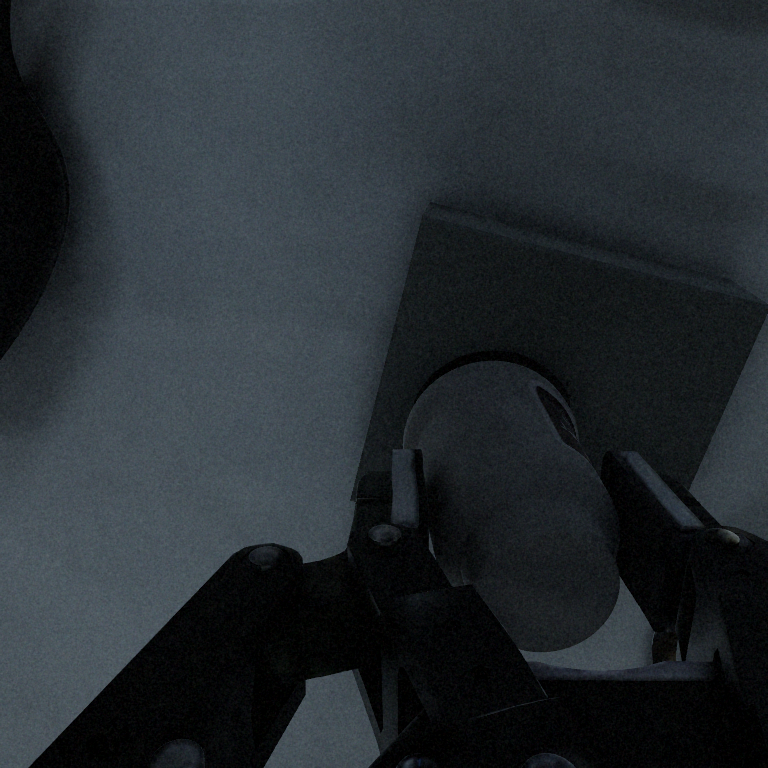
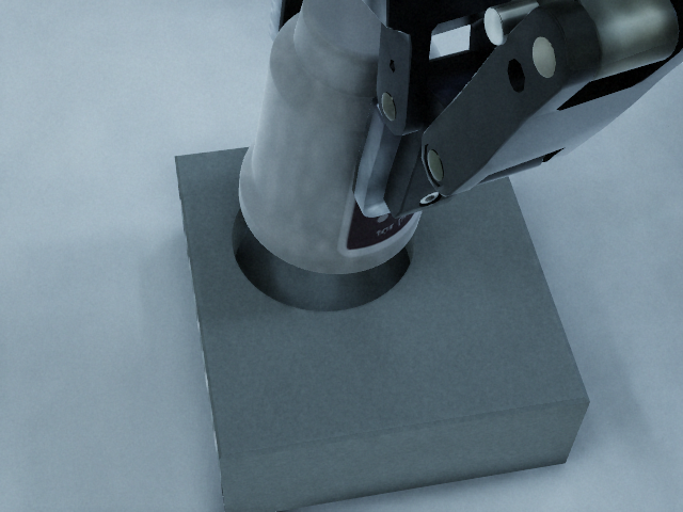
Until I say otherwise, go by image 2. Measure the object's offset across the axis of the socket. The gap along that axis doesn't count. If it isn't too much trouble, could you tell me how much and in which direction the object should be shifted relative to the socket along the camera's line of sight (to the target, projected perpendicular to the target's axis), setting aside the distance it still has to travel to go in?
2.1 mm toward the camera
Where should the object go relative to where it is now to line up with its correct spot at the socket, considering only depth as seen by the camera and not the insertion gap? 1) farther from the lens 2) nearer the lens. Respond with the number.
2
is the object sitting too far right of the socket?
yes
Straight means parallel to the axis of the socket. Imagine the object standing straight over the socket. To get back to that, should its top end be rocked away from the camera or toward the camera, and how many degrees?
Away from the camera, 5.4 degrees.
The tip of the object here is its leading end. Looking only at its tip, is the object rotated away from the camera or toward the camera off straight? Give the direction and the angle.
Away from the camera, 5.4°
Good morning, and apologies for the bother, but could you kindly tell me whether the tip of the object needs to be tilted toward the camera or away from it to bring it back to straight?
Toward
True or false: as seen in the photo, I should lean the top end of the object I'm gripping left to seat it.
True
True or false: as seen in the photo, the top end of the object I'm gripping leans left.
False
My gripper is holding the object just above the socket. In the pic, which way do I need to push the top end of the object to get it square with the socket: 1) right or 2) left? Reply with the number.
2
